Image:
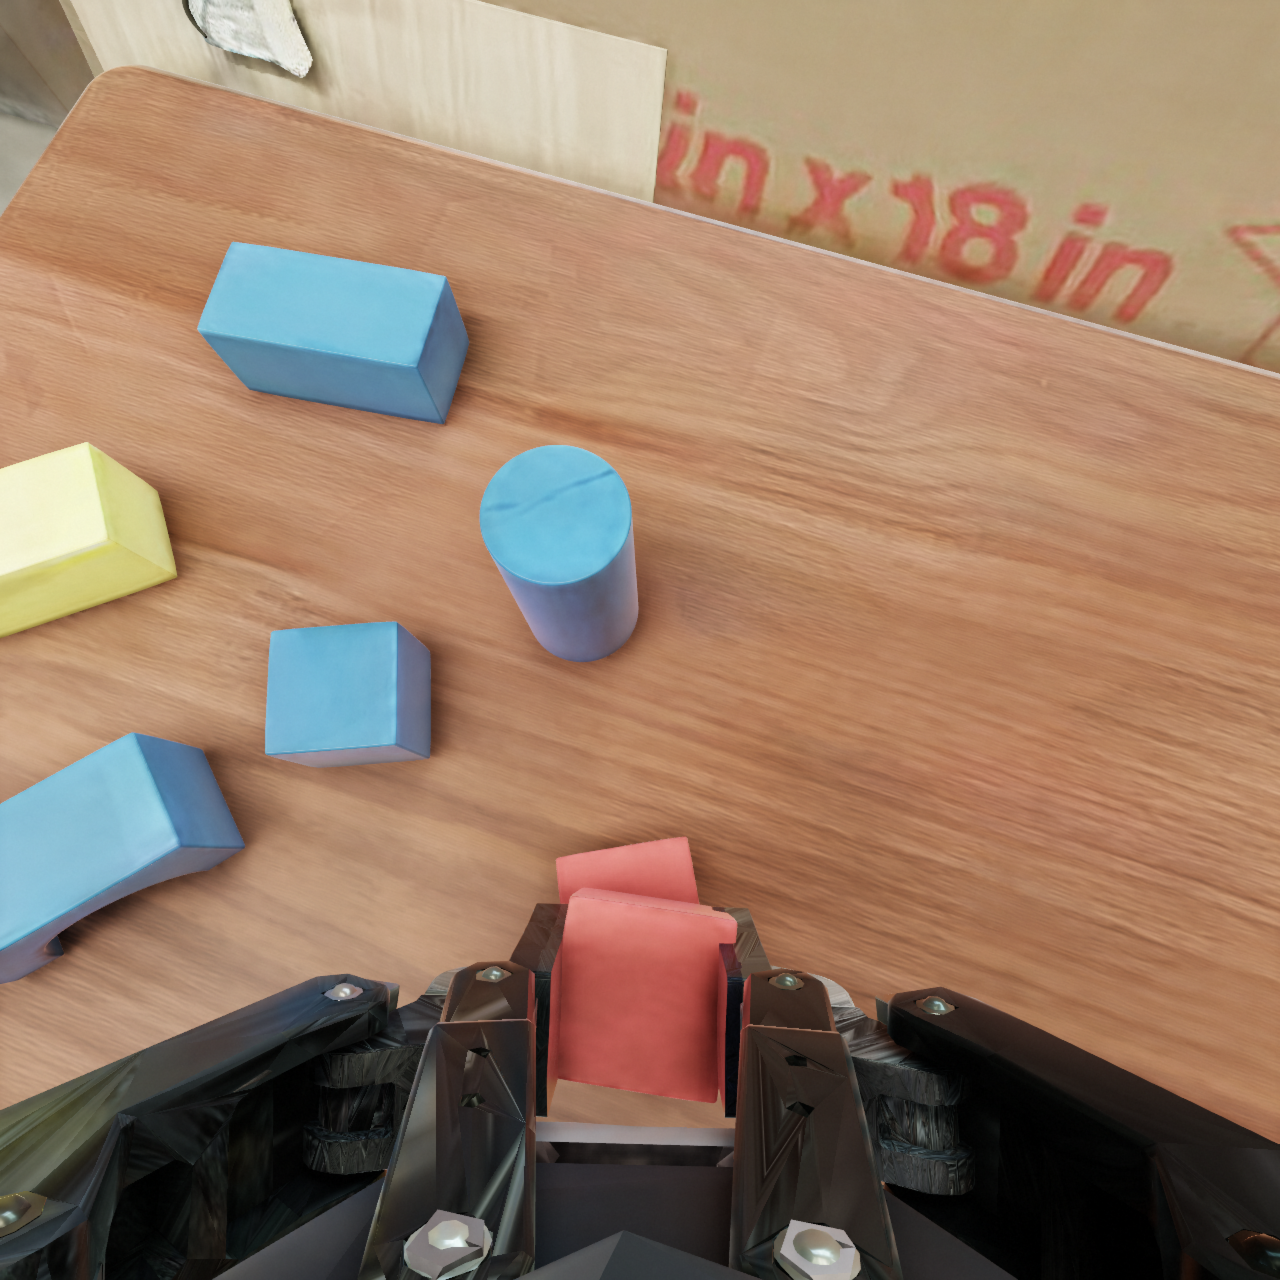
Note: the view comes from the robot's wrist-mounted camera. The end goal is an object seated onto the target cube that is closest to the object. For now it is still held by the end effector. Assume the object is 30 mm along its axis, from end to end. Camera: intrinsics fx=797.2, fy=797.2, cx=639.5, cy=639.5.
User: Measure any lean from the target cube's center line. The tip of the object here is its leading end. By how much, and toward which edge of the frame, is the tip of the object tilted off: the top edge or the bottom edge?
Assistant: 2° toward the top edge
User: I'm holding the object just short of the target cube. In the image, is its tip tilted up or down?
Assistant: Up
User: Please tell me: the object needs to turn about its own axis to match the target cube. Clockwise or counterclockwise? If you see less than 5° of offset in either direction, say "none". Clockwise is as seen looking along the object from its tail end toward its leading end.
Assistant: counterclockwise
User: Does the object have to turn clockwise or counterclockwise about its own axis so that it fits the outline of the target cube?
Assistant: counterclockwise
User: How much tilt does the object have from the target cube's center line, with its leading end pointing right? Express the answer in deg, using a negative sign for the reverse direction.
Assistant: -1
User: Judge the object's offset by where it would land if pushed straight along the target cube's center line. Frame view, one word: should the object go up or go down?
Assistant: up
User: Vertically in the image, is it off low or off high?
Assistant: Low
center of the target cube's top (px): (631, 919)
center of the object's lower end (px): (641, 970)
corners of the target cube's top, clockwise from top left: (553, 857), (688, 834), (713, 984), (572, 1008)
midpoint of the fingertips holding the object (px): (641, 956)
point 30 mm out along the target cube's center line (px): (627, 932)
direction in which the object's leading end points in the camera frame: [0.01, 0.24, 0.97]
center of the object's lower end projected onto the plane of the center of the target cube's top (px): (641, 969)
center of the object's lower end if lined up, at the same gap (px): (631, 919)
